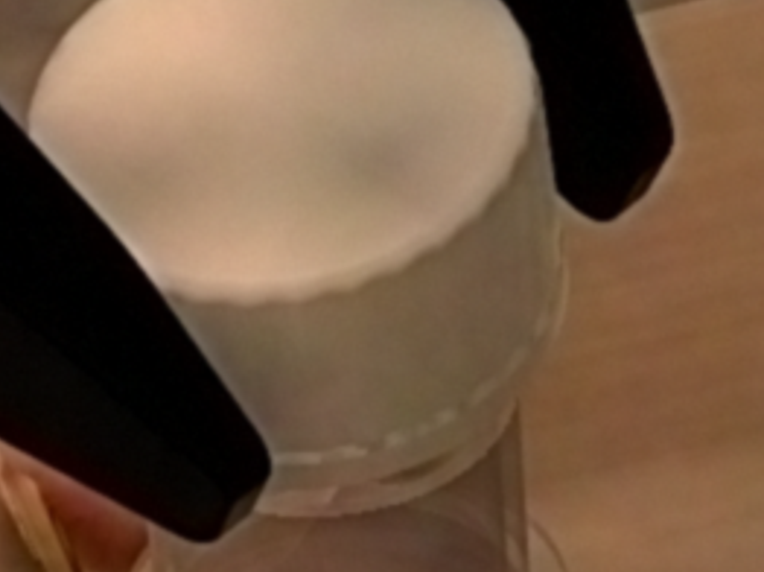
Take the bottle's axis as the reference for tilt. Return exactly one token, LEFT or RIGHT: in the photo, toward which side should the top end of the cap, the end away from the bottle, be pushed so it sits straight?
RIGHT
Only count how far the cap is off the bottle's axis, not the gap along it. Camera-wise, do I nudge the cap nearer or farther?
nearer
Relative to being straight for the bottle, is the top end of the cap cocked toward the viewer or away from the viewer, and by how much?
Toward the viewer, 9.2°
